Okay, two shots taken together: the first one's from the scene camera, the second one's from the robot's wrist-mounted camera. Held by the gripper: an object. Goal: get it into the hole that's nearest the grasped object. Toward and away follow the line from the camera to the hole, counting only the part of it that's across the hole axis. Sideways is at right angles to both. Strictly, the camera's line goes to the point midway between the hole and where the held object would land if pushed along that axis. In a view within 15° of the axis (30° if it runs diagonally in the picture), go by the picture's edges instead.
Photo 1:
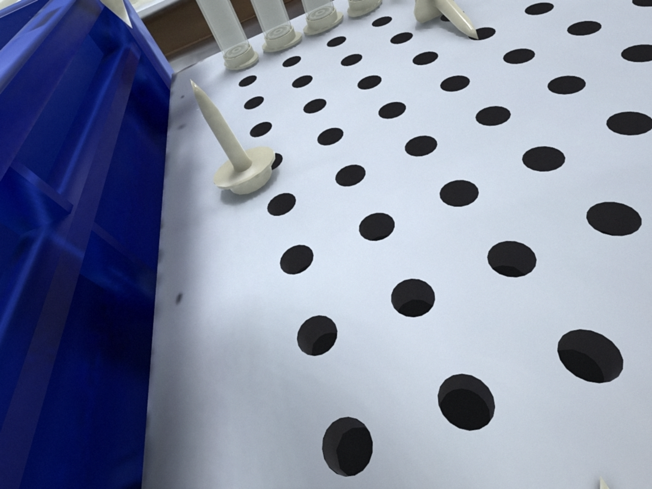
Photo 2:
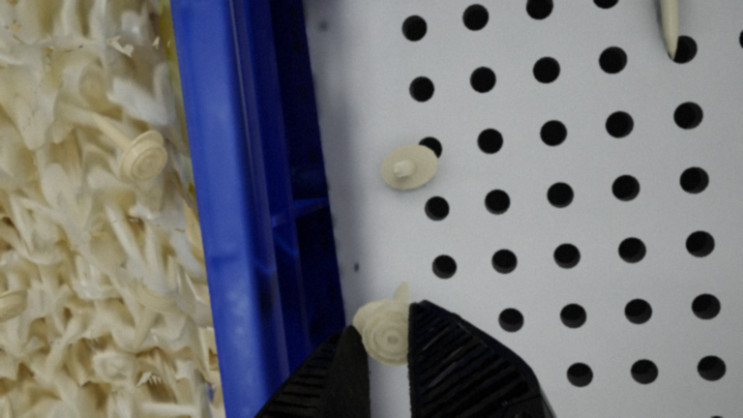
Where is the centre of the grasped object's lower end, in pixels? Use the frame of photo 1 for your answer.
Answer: [132, 28]
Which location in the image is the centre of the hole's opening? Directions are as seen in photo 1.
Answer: [296, 259]
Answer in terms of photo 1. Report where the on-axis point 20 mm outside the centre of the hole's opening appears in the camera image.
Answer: [267, 213]
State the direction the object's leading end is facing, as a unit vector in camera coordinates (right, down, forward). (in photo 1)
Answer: [0.18, 0.43, 0.89]
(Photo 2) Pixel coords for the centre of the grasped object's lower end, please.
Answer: [405, 279]
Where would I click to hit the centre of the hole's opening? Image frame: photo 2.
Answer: [444, 266]
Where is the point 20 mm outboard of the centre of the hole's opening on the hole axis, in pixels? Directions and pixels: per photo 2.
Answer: [438, 277]
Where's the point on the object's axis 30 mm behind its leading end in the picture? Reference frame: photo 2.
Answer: [395, 324]
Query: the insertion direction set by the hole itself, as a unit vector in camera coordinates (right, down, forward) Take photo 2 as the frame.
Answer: [0.21, -0.11, 0.97]
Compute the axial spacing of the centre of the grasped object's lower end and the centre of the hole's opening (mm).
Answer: 61.8 mm
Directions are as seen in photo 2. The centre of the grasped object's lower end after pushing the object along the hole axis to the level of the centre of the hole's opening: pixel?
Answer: [430, 246]
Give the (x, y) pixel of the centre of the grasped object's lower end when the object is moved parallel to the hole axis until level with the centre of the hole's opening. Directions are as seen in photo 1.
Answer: [275, 243]
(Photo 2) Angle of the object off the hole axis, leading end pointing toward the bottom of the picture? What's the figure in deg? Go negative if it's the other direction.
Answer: -12
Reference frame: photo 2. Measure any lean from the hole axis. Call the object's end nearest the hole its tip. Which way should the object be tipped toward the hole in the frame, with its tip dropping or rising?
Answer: dropping
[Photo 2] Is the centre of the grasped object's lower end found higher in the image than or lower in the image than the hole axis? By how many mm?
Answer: higher, 8.2 mm
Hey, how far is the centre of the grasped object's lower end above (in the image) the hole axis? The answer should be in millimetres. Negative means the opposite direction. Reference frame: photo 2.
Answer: 8.2
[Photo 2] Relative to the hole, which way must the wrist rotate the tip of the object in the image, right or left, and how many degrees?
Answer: Right, 4 degrees
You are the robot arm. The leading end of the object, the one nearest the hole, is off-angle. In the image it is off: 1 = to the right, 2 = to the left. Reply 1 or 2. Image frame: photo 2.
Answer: 2
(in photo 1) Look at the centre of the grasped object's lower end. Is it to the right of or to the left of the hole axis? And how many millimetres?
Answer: left, 2.5 mm
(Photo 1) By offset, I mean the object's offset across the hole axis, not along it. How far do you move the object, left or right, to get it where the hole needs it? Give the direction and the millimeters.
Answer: 2.5 mm right
